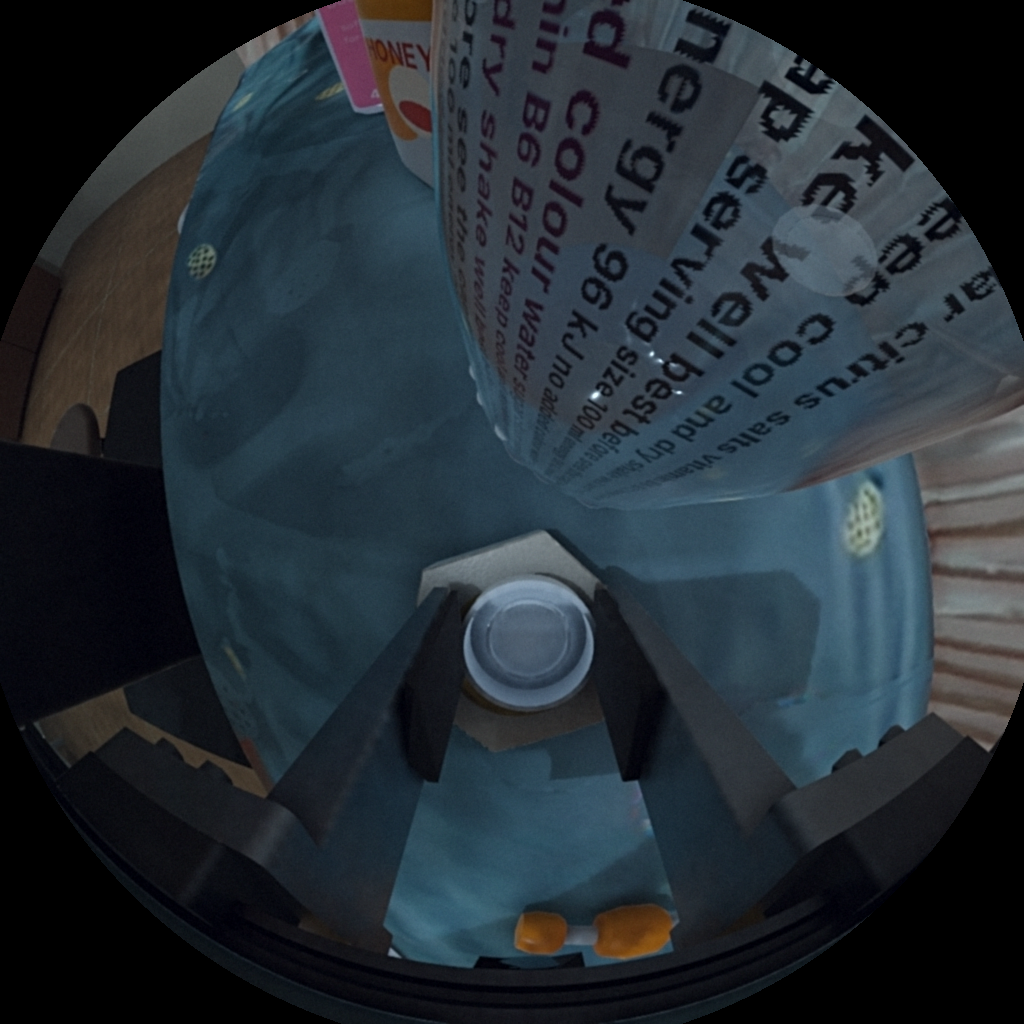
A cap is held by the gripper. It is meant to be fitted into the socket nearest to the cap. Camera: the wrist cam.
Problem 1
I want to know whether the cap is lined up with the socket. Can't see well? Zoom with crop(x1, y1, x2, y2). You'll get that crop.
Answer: crop(350, 490, 660, 800)
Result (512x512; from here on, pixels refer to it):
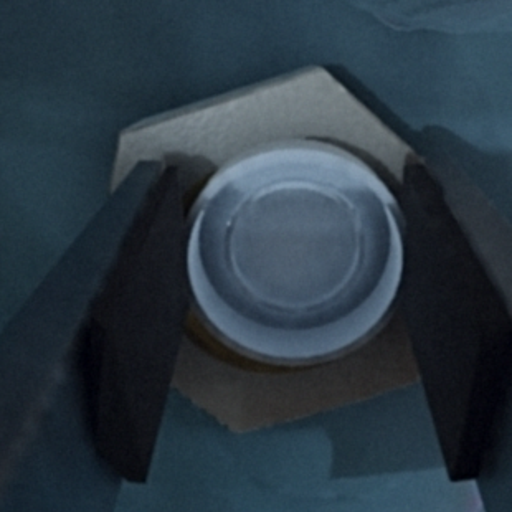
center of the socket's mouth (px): (276, 271)
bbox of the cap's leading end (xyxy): [190, 138, 397, 333]
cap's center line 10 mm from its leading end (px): (295, 259)
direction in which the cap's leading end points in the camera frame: [0.03, 0.04, 1.00]

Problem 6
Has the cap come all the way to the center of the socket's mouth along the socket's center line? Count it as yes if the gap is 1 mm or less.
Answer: yes
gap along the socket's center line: 1 mm
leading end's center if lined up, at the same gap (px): (276, 272)
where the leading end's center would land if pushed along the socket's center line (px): (294, 239)

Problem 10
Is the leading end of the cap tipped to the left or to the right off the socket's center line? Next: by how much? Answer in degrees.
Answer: right, 2°

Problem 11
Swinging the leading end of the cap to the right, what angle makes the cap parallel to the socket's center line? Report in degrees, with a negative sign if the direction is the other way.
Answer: -2

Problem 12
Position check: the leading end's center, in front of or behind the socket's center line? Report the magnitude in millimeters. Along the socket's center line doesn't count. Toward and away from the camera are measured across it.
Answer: in front, 6 mm

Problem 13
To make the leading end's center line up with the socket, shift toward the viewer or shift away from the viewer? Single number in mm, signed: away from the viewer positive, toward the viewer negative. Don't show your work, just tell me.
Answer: 6
